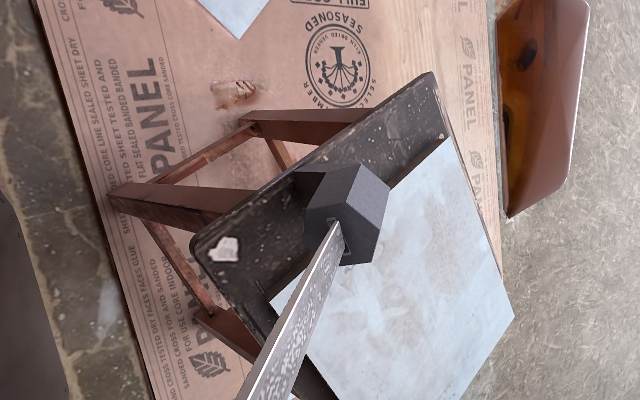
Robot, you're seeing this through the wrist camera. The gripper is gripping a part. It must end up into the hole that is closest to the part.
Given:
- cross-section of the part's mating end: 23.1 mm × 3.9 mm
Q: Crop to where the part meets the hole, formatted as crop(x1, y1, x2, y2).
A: crop(200, 120, 400, 320)
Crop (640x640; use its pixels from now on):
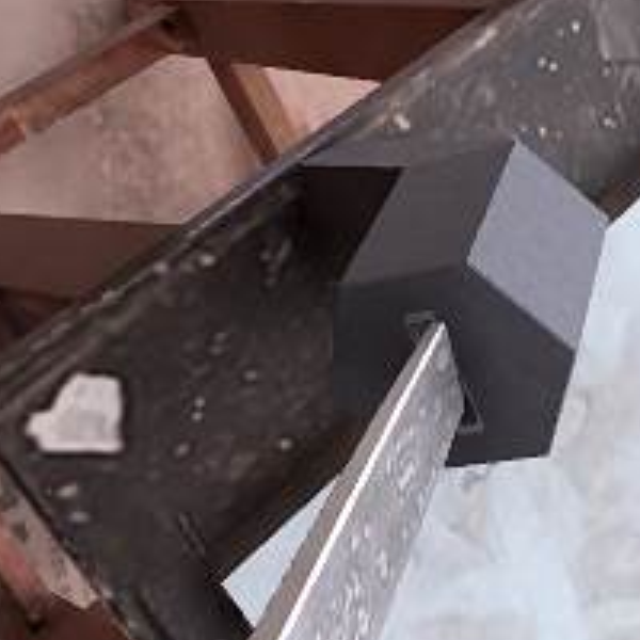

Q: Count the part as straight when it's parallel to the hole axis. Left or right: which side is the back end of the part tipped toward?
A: Left

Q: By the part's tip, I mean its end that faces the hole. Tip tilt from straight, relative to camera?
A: 4° toward the camera.

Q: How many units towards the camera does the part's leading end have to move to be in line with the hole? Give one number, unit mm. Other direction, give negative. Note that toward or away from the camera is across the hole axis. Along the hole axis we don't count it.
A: -6.4

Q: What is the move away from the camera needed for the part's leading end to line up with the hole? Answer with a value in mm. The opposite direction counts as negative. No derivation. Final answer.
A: 6.4

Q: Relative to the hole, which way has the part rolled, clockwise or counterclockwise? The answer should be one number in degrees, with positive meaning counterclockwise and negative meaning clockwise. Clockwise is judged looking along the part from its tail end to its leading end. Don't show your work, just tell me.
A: -11

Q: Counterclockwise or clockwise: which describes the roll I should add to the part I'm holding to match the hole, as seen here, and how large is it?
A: Counterclockwise, 11°.
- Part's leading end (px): (447, 366)
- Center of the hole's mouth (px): (444, 374)
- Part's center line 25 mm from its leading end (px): (402, 463)
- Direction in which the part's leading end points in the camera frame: [0.33, -0.56, 0.76]
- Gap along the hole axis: 5.2 mm
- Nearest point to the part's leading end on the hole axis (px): (438, 391)
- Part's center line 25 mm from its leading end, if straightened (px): (411, 459)
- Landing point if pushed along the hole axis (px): (453, 349)
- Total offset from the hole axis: 6.4 mm
